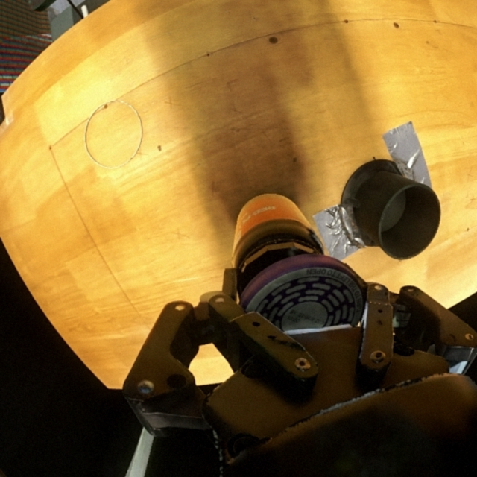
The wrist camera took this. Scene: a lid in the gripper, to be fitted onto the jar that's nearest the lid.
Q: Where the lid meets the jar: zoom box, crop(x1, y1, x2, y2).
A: crop(220, 180, 410, 370)
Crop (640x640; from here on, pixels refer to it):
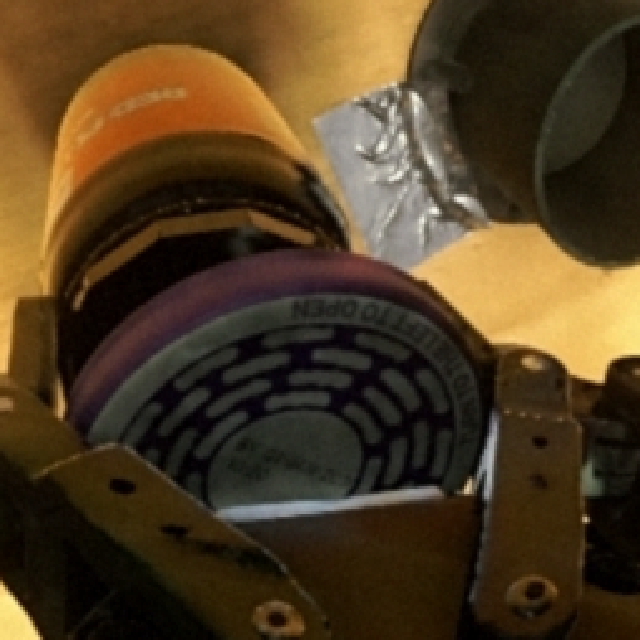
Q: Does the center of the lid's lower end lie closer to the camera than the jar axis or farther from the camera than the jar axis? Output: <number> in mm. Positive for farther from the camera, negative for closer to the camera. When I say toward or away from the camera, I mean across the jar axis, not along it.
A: -4
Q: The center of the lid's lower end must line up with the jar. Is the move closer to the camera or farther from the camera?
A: Farther
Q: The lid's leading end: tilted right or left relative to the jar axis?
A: Left
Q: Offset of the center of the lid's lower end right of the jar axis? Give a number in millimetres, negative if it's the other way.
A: 6
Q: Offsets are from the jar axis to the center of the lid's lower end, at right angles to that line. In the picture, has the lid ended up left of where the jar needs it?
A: No
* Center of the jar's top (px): [220, 373]
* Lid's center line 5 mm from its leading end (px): [281, 463]
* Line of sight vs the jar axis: 35°
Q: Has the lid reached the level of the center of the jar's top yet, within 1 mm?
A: No
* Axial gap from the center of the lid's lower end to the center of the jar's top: 27 mm
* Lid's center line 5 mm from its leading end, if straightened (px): [280, 463]
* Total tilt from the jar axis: 3°
